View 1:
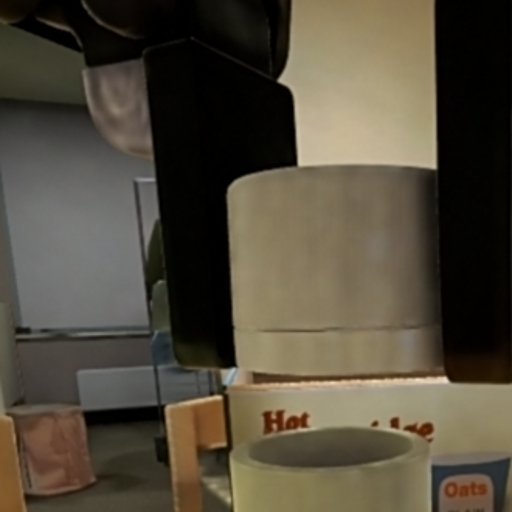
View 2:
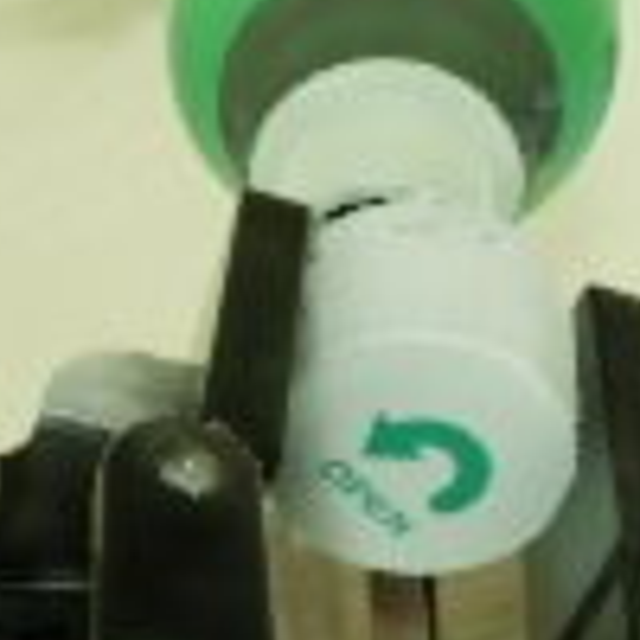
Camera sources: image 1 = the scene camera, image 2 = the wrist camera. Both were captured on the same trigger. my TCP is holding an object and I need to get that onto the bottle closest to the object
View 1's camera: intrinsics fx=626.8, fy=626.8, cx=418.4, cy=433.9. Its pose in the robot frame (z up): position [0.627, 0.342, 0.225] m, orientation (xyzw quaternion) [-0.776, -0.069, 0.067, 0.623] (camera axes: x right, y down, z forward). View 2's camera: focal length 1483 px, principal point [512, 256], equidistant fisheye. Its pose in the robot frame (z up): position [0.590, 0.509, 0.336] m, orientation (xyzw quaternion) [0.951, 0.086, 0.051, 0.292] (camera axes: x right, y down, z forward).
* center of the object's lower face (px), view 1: [362, 360]
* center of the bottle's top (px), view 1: [331, 445]
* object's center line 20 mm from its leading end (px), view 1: [354, 193]
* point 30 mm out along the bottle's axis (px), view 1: [319, 197]
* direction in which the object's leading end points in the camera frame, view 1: [0.02, 0.98, 0.22]
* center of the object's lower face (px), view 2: [418, 327]
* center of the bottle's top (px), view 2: [381, 283]
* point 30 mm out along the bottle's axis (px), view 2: [374, 473]
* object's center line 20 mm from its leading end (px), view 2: [417, 461]
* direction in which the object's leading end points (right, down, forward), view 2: [-0.04, -0.57, 0.82]
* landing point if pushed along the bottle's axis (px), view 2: [419, 267]
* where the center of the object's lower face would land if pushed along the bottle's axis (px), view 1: [365, 441]
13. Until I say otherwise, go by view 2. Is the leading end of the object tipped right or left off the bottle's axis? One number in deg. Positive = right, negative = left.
0
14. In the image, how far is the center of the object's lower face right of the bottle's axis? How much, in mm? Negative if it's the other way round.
4.0
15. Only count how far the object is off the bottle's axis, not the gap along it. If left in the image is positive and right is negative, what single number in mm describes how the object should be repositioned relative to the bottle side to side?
+4.0 mm
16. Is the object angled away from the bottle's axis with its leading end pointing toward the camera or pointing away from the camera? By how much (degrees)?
0 deg
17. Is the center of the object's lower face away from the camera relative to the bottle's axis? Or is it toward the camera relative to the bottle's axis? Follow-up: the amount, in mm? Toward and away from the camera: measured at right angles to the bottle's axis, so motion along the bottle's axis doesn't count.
toward, 2.2 mm
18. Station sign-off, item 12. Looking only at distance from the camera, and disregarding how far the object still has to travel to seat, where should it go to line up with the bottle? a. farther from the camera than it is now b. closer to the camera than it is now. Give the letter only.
a
